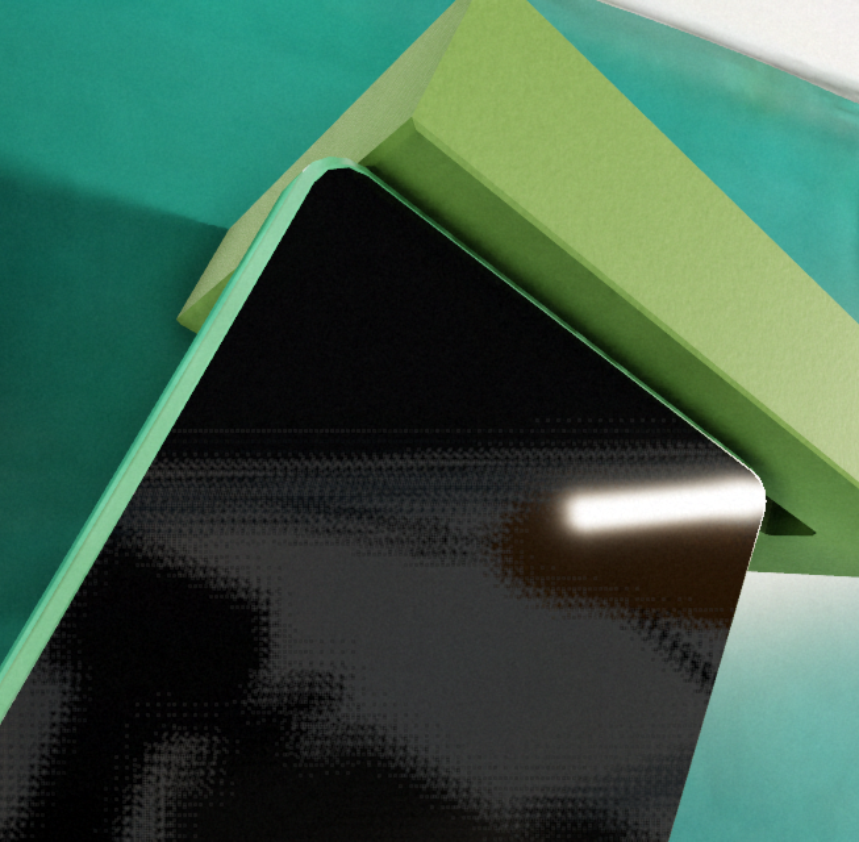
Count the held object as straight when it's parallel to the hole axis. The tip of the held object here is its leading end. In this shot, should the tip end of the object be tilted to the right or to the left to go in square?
It should be tilted to the left.

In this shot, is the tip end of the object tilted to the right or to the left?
It's tilted to the right.

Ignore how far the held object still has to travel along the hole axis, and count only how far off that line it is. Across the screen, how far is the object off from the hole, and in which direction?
11.9 mm to the left

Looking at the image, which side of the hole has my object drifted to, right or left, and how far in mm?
Left, 11.9 mm

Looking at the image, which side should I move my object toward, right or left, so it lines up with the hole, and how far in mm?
Right, 11.9 mm

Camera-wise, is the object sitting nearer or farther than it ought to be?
nearer
